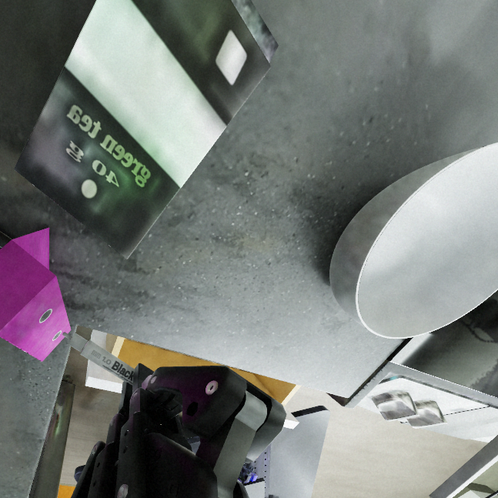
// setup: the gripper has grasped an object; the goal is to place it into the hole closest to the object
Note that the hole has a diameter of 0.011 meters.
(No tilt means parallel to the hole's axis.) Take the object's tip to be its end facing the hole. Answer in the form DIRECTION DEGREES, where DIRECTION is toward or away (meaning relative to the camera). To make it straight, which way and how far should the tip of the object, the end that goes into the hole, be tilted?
away 9
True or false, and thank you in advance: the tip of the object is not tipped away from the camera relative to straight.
True
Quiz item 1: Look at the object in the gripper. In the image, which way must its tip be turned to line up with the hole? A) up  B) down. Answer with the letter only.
A
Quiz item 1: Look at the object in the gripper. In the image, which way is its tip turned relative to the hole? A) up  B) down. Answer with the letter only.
B
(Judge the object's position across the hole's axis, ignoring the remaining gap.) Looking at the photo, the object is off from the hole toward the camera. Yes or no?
Yes
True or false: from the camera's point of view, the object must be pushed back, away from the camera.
True
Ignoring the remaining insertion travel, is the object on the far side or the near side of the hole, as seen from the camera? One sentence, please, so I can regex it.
It is on the near side.
